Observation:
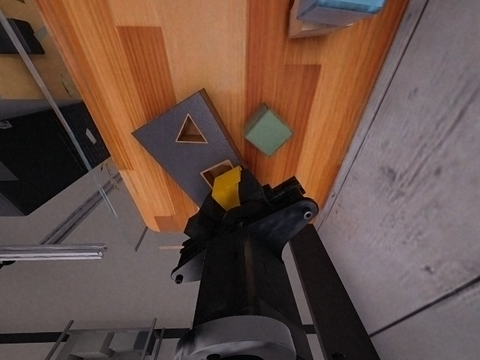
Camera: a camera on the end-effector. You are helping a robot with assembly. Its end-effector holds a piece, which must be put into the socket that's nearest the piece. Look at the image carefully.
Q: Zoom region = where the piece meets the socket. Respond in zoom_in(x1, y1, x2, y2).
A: zoom_in(150, 100, 270, 220)
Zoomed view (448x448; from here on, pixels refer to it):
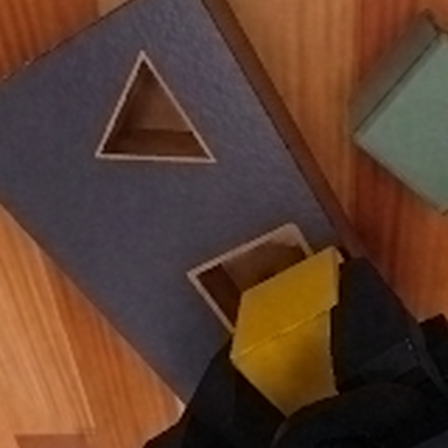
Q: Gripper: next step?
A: Tilt the piece's rear end 5 degrees away from the viewer, pivoting on its leading end. Roll it 2 degrees clockwise, as seen from its rear end. Shift the piece 0.0118 m to the left and 0.0010 m toward the viewer. Then guide it straight in.
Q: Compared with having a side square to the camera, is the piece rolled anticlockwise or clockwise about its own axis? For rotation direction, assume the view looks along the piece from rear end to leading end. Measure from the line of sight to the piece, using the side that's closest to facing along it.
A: anticlockwise
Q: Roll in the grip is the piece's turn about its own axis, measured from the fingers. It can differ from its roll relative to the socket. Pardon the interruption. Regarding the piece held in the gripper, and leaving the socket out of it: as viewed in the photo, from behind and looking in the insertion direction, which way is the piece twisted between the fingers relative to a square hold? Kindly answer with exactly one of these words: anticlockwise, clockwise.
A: clockwise
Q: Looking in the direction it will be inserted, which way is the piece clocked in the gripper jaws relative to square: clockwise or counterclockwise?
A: Clockwise
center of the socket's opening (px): (269, 294)
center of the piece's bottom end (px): (313, 309)
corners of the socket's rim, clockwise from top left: (193, 275), (290, 229), (342, 312), (251, 351)
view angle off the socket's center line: 35 degrees
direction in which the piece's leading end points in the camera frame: [-0.05, -0.50, 0.87]
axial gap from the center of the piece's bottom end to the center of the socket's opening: 0.0040 m
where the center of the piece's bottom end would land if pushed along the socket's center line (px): (313, 300)
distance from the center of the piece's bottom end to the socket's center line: 0.0118 m
